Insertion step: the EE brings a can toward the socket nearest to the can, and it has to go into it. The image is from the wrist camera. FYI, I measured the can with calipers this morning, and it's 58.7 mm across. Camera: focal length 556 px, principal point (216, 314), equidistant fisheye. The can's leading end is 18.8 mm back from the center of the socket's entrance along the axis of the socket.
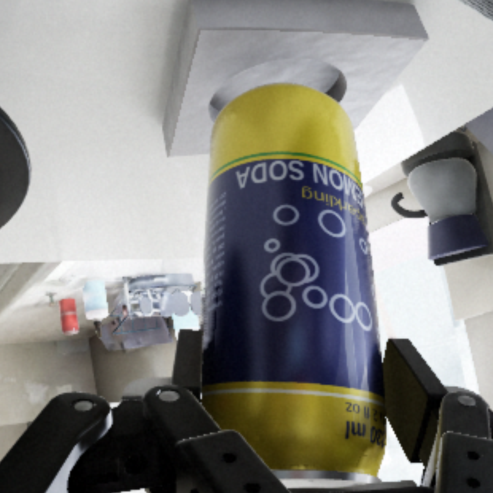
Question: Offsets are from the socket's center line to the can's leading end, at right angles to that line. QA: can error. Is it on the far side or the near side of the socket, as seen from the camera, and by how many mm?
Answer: Near side, 10 mm
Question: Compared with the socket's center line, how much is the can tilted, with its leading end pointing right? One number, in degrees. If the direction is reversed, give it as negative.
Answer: 8.2
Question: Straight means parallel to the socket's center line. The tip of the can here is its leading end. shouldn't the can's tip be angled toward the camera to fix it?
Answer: yes
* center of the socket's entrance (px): (278, 100)
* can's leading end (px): (282, 126)
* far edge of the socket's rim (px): (286, 131)
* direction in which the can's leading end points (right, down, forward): [0.04, -0.90, 0.44]
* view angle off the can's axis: 44.8°
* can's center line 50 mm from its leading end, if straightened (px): (310, 238)
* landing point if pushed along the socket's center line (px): (272, 90)
